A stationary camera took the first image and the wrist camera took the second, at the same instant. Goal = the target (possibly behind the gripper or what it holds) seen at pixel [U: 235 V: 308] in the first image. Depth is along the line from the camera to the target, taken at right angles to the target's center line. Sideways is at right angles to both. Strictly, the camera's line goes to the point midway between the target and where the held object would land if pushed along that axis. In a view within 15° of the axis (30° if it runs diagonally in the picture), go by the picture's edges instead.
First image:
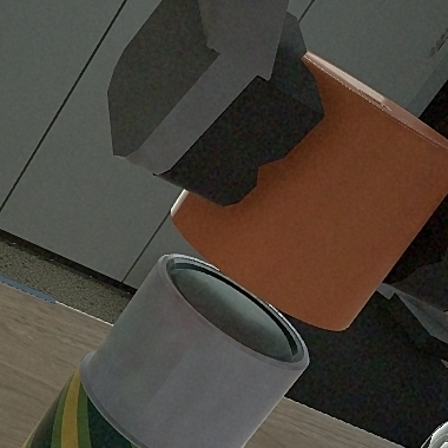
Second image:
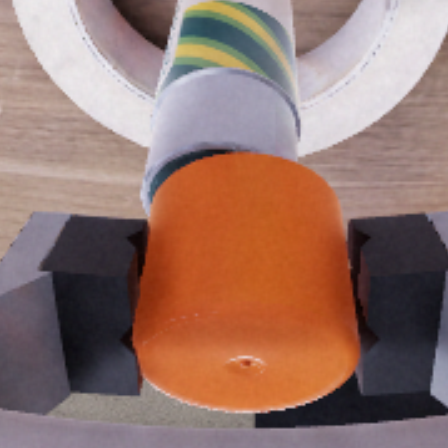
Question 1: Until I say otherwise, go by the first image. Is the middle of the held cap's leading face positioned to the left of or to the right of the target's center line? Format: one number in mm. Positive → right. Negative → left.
-0.7

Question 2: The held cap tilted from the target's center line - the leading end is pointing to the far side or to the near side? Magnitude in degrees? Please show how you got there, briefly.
Leading end at [259, 265]
20 mm back along its center line: [353, 129]
If it were straight, that would be at [357, 132]
The difference has a component of 0.4 px to the far side
At about 0.96 px/mm, that's 0.4 / 0.96 = 0.4 mm
Its rear end leans asin(0.4 / 20) = 1° that way, so its leading end points to the near side
Answer: Near side, 1°

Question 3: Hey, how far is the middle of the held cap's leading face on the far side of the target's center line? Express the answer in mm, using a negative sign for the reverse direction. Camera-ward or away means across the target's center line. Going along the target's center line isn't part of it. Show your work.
The first image: leading end at [259, 265], target at [235, 308]
The second image: leading end at [245, 220], target at [220, 203]
Let g be the gap along the axis, d the offset away from the first image's camera, and s the offset to the right in the first image
s ≈ -0.7 mm
In the first image it looks 6.0 mm out along the axis: 0.96 g + 0.3 d = 6.0
In the second image it looks 3.7 mm across the axis (right is positive): -0.5 d - 0.87 s = 3.7
Solving: g = 8.2 mm, d = -6.2 mm
Answer: -6.2

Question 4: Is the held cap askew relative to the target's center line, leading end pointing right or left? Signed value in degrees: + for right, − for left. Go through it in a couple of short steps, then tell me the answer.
Leading end at [259, 265]
20 mm back along its center line: [353, 129]
If it were straight, that would be at [357, 132]
The difference has a component of 5.1 px left
At about 8.48 px/mm, that's 5.1 / 8.48 = 0.6 mm
Its rear end leans asin(0.6 / 20) = 2° that way, so its leading end points right
Answer: +2
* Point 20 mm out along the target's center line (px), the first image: [326, 186]
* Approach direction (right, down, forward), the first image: [-0.51, 0.76, 0.40]
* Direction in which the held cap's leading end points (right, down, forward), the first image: [-0.50, 0.78, 0.38]
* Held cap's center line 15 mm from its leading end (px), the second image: [245, 306]
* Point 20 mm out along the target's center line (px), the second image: [213, 304]
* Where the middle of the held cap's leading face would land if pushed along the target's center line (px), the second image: [246, 182]
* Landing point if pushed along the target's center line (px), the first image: [222, 315]

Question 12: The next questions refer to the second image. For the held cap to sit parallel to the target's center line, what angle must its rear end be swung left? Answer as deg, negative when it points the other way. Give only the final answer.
+1

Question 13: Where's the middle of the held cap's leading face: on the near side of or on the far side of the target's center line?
Near side
